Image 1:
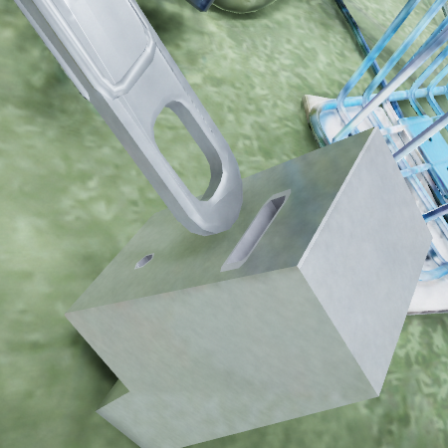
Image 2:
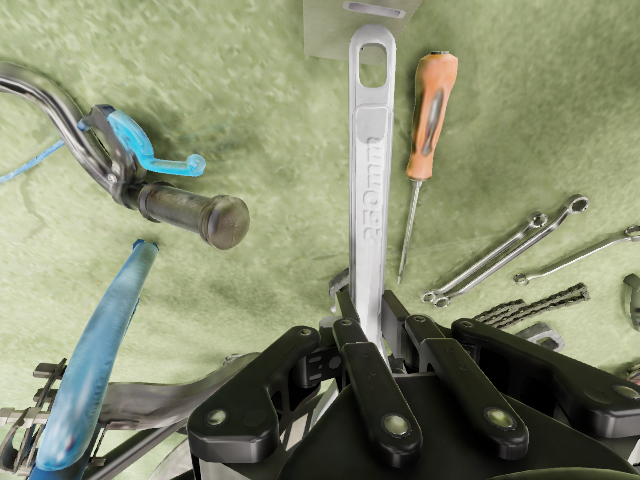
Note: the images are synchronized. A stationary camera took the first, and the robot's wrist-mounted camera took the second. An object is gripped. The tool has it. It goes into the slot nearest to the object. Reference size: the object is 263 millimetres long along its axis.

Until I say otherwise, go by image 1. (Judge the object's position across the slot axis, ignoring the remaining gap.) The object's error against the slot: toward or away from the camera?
Away
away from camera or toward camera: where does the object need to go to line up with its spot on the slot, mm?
toward camera, 2 mm
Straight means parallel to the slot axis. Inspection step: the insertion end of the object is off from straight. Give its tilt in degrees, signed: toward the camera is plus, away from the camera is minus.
-8°
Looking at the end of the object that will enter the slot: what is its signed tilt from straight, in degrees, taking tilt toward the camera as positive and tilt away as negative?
-8°
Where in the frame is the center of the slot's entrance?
(257, 228)
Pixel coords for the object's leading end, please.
(231, 220)
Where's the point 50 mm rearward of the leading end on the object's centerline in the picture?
(99, 27)
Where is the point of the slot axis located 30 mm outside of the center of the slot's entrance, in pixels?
(186, 116)
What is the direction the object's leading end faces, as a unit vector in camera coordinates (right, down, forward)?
[0.58, 0.67, 0.46]
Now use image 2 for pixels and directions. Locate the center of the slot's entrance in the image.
(374, 10)
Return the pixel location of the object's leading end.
(372, 24)
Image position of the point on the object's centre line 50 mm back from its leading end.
(369, 127)
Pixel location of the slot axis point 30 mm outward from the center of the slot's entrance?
(364, 76)
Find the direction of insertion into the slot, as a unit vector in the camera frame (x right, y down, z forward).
[0.12, -0.97, -0.21]
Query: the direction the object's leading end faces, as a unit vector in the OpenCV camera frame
[0.00, -0.99, -0.14]
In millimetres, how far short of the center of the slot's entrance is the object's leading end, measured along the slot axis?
4 mm
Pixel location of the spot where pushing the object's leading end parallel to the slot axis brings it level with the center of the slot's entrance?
(373, 15)
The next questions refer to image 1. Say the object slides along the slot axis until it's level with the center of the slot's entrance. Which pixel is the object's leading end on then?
(240, 234)
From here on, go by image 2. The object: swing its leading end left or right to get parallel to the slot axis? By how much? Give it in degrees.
Right, 7°
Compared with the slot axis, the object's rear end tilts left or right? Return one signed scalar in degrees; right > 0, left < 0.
+7
